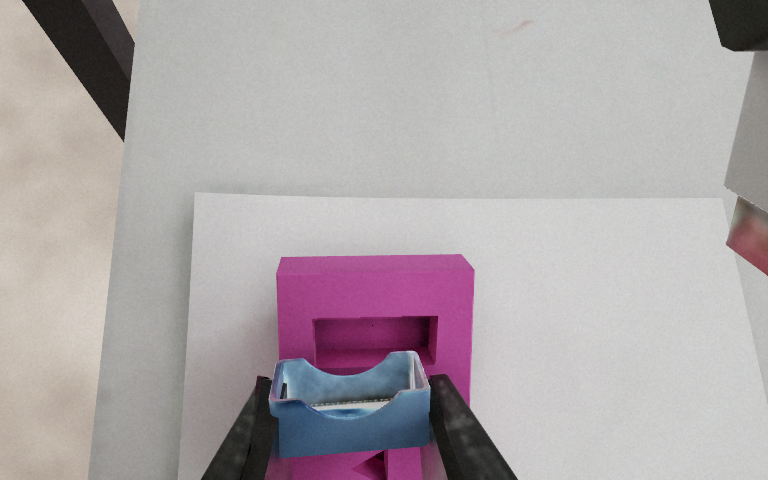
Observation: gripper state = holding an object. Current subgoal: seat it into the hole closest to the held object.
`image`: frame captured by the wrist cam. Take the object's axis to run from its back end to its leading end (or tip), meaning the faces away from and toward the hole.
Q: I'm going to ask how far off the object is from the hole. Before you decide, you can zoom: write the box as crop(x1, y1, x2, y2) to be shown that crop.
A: crop(200, 190, 490, 480)
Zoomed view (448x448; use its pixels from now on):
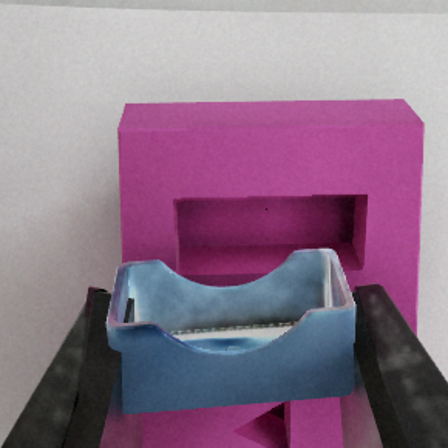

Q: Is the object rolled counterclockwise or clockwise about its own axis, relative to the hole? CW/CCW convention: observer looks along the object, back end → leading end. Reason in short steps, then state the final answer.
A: Across its leading end, its midline runs from (121, 302) to (335, 286)
Matched to the hole, that would run from (120, 297) to (335, 290)
So it's rolled about 2° counterclockwise
Answer: Counterclockwise

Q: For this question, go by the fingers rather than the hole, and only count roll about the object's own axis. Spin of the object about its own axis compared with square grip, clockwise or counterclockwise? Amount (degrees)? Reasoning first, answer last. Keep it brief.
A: Across its leading end, its midline runs from (121, 302) to (335, 286)
Square in the fingers, that would run from (120, 299) to (335, 288)
So it's rolled about 1° counterclockwise
Answer: Counterclockwise, 1°
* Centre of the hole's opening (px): (271, 235)
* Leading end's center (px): (229, 294)
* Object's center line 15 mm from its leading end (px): (234, 361)
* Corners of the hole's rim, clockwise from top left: (173, 198), (368, 194), (366, 270), (174, 275)
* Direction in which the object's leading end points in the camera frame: [-0.09, -0.21, 0.97]

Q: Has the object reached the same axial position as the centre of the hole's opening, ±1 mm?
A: No
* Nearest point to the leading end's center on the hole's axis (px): (281, 292)
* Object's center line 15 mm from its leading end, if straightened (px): (233, 362)
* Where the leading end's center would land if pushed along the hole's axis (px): (225, 236)
